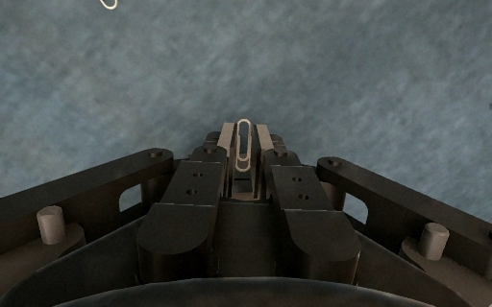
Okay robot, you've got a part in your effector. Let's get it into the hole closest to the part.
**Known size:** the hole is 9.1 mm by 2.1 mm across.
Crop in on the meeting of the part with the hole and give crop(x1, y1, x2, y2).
crop(190, 110, 290, 210)
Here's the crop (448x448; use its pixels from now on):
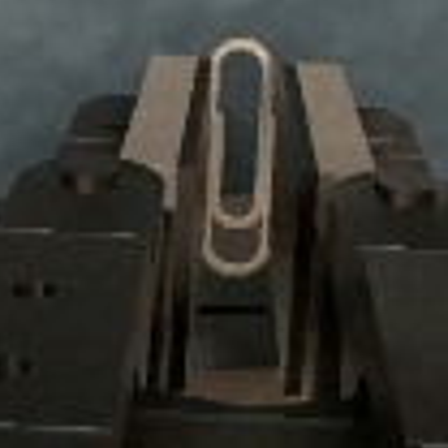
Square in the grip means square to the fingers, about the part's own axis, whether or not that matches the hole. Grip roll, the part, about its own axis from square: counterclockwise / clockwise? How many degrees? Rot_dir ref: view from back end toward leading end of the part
Unclear from this view: probably between 8° clockwise and 22° counterclockwise. A closer look or another angle would help.
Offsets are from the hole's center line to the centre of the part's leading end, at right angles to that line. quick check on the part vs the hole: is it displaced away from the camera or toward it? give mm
away from the camera, 4.0 mm
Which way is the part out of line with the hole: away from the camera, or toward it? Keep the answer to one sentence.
It is out of line away from the camera.
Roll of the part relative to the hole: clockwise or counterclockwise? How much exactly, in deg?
Hard to tell from this view: somewhere between 28° clockwise and 2° counterclockwise. A closer look or another angle would help.
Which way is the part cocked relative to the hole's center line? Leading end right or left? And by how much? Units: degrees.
0°
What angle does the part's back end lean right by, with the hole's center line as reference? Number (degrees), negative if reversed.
0
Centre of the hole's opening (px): (231, 309)
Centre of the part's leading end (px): (233, 274)
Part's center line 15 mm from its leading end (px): (240, 154)
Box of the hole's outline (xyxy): [191, 304, 271, 315]
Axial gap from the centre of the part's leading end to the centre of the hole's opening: 2.7 mm
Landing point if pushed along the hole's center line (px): (232, 294)
